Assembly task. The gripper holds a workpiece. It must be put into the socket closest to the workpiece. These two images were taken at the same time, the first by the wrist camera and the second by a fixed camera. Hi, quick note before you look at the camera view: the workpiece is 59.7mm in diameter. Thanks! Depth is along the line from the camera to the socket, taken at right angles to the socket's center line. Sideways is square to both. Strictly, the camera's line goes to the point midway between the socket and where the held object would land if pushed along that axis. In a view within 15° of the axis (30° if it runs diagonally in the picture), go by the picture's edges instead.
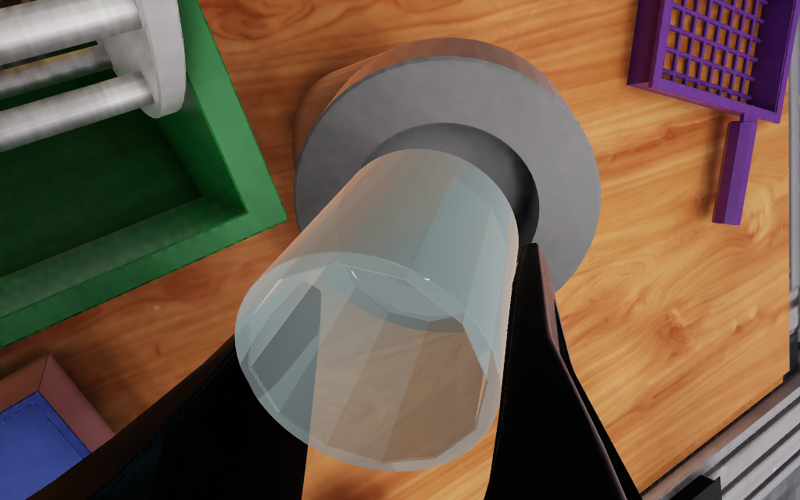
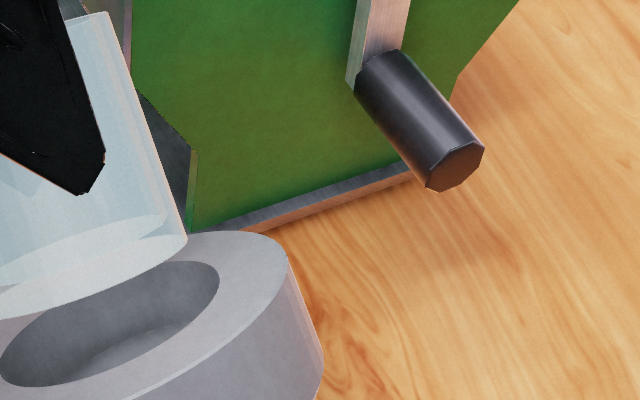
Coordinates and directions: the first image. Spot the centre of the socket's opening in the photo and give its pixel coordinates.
[442, 215]
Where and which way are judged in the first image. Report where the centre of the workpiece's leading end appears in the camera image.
[423, 238]
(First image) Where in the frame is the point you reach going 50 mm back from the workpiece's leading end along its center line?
[380, 330]
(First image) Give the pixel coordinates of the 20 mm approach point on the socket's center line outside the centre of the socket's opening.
[440, 245]
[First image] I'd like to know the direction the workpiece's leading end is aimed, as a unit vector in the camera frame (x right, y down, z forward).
[0.25, -0.46, 0.85]
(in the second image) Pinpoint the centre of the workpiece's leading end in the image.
[84, 274]
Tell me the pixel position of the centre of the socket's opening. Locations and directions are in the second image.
[110, 318]
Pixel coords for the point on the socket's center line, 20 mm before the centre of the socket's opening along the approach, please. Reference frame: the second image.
[81, 255]
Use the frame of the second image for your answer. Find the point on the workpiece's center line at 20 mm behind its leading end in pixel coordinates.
[59, 207]
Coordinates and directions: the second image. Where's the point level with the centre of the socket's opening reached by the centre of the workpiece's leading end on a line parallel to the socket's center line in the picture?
[102, 314]
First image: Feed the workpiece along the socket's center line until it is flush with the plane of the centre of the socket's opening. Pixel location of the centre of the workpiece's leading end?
[426, 220]
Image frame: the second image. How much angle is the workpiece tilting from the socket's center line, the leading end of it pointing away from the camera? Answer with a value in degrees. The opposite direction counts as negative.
-8
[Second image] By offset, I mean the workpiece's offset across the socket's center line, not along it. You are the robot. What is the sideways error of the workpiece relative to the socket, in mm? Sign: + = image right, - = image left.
-1.2 mm
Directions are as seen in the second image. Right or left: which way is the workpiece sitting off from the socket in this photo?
left
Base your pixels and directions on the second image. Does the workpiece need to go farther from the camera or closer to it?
Closer to the camera, by 5.7 mm.
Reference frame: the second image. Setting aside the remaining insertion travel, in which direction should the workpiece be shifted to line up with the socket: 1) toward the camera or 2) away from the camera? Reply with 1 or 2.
1
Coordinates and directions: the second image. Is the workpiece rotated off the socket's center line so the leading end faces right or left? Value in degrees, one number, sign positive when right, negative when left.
-4
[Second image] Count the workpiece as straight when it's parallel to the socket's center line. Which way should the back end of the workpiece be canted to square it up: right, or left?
It should be canted left.
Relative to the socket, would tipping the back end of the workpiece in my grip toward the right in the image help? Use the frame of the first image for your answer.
Yes
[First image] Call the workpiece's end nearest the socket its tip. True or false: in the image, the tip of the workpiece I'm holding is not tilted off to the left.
True
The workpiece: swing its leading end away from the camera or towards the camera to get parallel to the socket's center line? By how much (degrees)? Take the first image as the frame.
towards, 2°
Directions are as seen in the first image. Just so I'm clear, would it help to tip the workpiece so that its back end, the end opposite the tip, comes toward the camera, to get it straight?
No
